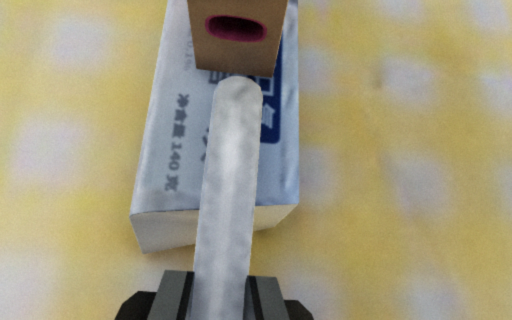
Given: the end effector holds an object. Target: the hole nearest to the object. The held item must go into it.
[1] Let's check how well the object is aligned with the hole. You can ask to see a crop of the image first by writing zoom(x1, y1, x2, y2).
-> zoom(80, 0, 390, 310)
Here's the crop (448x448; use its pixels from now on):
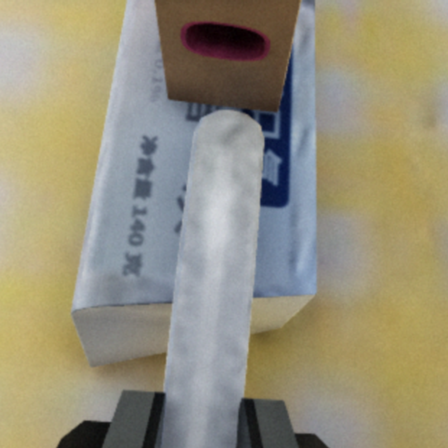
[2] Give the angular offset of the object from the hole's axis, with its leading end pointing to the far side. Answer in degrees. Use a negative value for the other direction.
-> -5
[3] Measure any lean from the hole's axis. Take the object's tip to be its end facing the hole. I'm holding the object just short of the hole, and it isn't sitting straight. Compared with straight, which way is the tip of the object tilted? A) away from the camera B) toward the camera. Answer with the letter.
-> B
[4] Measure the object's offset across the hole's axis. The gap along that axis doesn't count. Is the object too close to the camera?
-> No.
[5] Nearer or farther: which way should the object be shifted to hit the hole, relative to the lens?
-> Nearer
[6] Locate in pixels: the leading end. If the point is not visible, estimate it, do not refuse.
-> (232, 112)
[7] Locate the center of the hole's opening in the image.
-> (225, 42)
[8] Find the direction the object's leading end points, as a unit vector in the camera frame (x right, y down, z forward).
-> [0.10, -0.96, 0.28]
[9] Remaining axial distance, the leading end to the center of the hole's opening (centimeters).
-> 1.19 cm
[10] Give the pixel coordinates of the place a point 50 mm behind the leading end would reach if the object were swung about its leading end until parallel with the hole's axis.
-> (202, 364)
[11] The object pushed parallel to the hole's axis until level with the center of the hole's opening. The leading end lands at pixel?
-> (238, 64)
